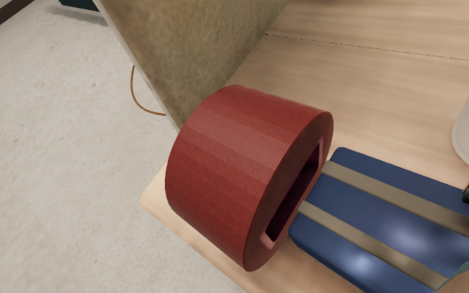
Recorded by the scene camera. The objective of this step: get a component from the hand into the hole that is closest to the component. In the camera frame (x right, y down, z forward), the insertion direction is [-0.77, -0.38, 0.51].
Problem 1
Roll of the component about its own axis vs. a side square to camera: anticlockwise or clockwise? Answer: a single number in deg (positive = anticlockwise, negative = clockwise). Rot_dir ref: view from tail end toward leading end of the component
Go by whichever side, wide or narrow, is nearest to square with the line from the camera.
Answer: -17
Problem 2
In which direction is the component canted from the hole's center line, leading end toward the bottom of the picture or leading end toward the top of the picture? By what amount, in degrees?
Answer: 0°
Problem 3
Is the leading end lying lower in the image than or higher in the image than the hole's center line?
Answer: Higher
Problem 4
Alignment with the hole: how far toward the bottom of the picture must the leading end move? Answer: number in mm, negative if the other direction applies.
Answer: 4.3
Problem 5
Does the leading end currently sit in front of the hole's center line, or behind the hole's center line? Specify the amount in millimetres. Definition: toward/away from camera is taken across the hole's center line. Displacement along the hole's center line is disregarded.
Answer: Unclear from this view: somewhere between 5.0 mm in front and 7.0 mm behind. I'd look again from closer, or from another side.
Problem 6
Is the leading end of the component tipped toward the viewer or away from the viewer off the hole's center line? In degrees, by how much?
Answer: 4° away
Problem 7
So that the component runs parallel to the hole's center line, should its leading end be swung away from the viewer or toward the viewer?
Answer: Toward
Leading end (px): [314, 195]
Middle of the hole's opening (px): [295, 193]
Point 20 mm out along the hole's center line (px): [329, 211]
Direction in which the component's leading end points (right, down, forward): [-0.74, -0.36, 0.57]
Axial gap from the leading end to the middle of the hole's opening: 9.3 mm
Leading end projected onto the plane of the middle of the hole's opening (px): [299, 187]
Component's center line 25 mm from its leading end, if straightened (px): [360, 219]
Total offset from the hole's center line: 4.4 mm
